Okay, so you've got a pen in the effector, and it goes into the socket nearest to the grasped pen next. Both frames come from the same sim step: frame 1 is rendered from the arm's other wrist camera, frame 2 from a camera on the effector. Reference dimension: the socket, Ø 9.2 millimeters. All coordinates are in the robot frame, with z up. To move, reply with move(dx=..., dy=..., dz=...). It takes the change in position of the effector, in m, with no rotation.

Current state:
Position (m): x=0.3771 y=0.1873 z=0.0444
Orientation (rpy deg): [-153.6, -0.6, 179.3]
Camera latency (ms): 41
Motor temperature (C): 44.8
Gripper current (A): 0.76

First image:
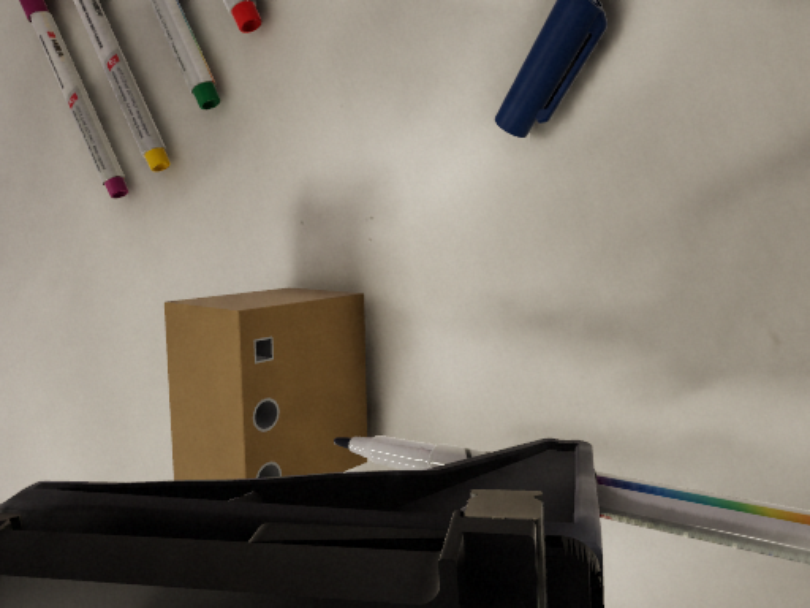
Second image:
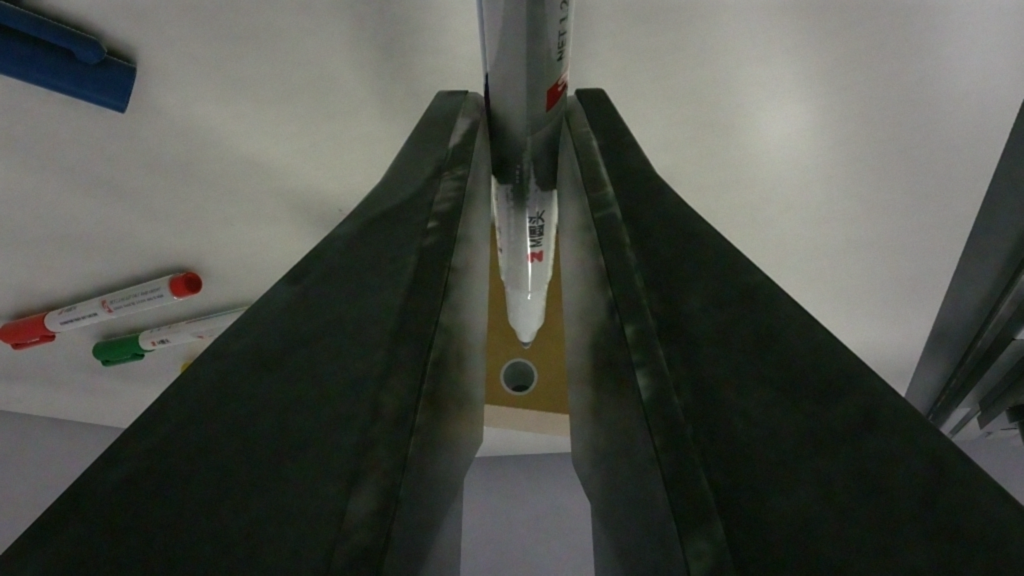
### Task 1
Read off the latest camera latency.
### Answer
41 ms
